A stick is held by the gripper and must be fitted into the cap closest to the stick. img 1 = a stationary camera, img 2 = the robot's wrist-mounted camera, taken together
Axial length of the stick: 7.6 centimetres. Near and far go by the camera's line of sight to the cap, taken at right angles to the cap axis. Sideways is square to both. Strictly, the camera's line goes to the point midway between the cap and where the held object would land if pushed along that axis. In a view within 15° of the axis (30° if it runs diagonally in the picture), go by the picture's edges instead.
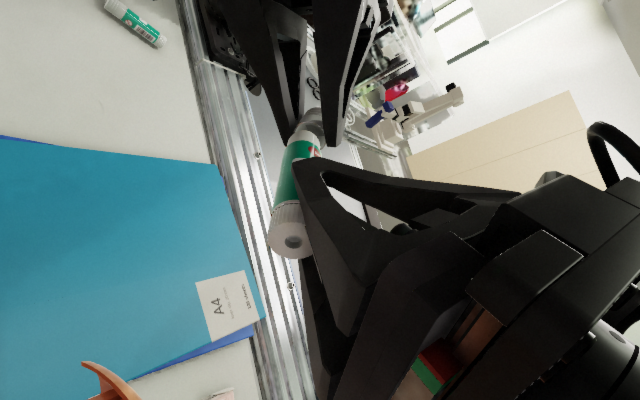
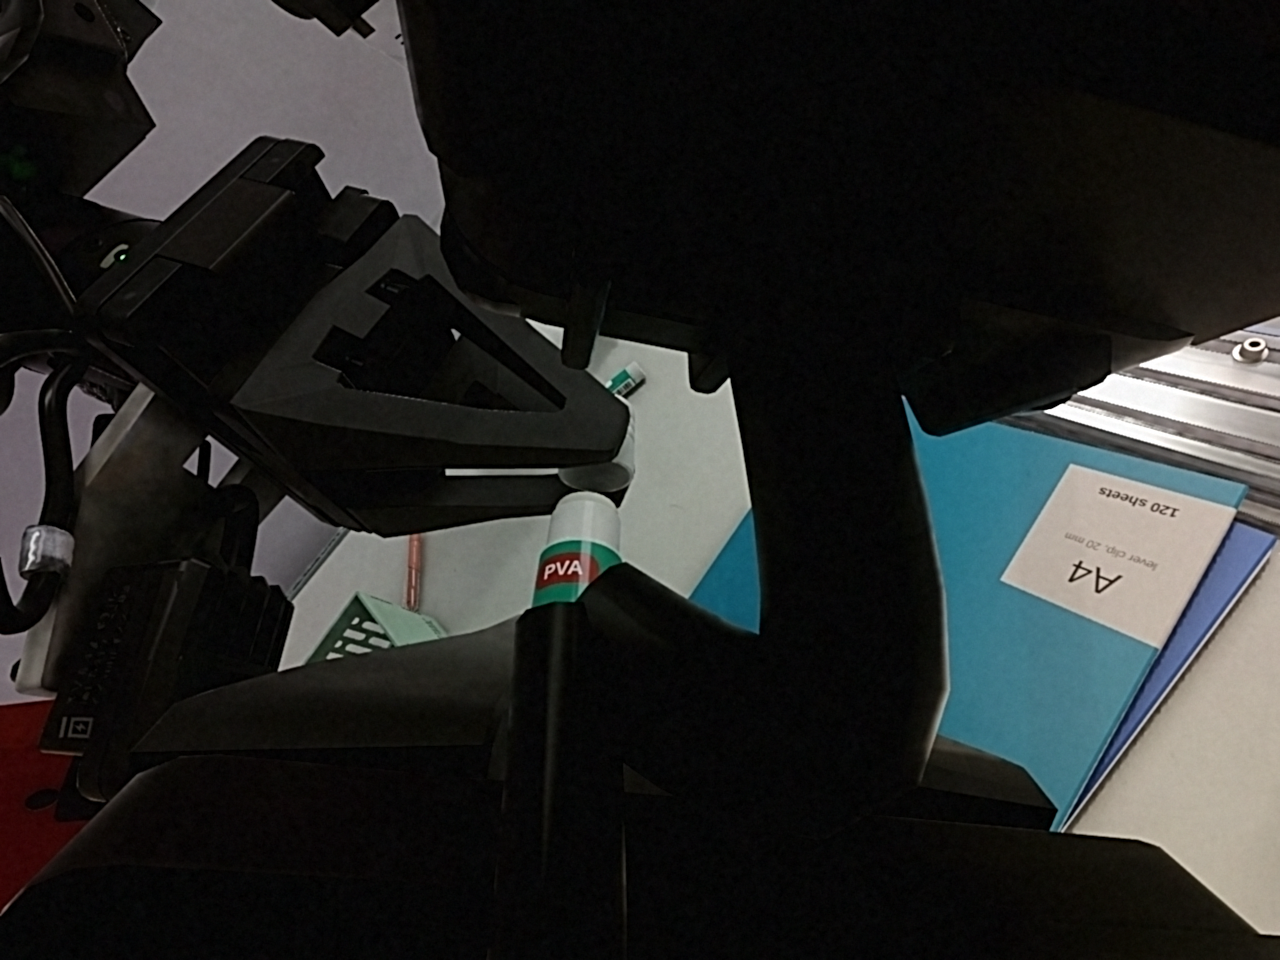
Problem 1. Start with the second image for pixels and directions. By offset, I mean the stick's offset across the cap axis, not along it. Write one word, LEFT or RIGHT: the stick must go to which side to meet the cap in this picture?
RIGHT

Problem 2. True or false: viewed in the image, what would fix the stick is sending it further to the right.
True

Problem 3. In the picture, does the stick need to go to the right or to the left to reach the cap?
It needs to go to the right.

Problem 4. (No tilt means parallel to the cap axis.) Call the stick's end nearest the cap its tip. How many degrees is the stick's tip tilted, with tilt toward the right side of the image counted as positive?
2.0°

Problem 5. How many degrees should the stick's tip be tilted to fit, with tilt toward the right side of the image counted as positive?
-2.0°

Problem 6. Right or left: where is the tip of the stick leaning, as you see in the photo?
right

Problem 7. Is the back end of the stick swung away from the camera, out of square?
No

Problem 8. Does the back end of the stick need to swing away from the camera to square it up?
Yes

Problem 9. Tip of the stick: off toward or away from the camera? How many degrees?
Away, 14.4°
